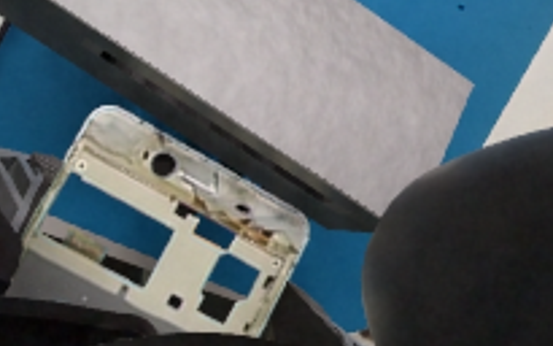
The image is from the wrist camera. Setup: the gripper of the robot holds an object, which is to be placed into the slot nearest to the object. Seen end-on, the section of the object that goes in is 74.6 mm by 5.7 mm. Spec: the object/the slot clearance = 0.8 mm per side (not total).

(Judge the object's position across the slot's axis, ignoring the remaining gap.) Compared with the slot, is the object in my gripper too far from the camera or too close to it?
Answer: It's too far from the camera.

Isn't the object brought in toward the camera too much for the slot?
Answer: No

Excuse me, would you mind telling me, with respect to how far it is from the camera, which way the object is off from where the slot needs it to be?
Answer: Too far from the camera

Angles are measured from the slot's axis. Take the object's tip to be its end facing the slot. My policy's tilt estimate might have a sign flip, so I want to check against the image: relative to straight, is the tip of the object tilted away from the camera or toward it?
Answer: The tip is tilted toward the camera.

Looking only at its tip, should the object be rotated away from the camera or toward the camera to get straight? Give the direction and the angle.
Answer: Away from the camera, 9°
